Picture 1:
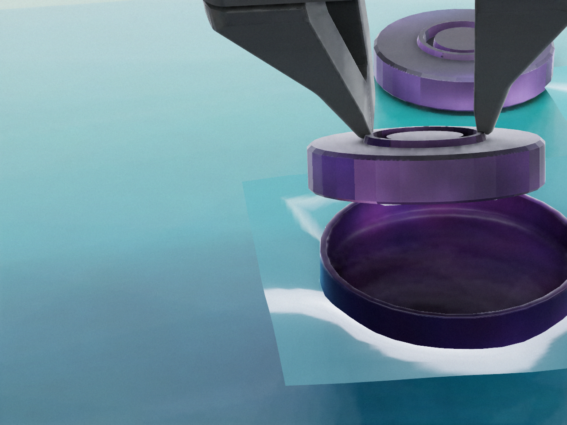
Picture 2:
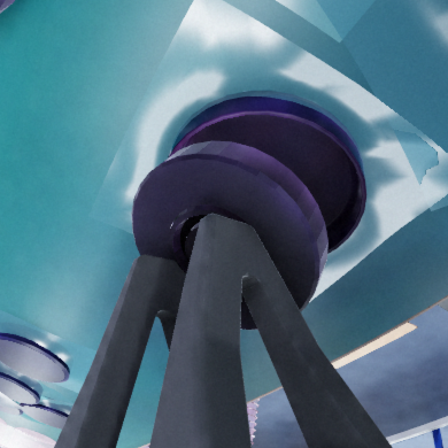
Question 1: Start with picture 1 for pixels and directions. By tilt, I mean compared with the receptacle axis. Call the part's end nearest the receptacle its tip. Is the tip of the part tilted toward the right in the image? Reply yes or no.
yes

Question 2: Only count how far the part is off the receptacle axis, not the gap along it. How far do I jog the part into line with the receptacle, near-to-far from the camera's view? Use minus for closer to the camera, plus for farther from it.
-4 mm

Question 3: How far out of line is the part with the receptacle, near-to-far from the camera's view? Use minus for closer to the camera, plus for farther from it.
+4 mm

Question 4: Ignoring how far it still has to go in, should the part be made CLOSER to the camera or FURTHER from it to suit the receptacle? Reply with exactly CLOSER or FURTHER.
CLOSER

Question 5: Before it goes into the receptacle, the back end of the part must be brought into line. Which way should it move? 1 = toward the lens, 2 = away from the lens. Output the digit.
1

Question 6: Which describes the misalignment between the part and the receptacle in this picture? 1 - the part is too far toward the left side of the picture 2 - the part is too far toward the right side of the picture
1
